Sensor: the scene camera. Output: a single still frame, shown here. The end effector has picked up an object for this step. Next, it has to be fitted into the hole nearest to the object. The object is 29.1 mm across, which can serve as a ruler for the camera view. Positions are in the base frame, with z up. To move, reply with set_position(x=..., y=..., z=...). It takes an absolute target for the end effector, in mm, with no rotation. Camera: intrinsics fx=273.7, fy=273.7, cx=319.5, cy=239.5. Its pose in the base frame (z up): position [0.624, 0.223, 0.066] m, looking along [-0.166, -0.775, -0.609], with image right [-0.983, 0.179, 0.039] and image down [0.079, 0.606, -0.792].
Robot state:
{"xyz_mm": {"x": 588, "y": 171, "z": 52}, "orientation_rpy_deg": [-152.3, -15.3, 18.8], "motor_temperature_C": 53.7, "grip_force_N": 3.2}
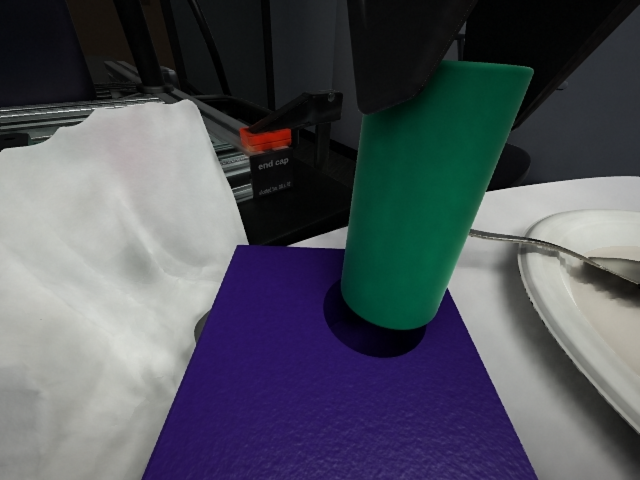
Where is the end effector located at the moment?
{"x": 588, "y": 171, "z": 52}
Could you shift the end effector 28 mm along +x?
set_position(x=616, y=171, z=52)
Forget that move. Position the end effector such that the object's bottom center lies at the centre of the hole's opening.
set_position(x=594, y=175, z=50)
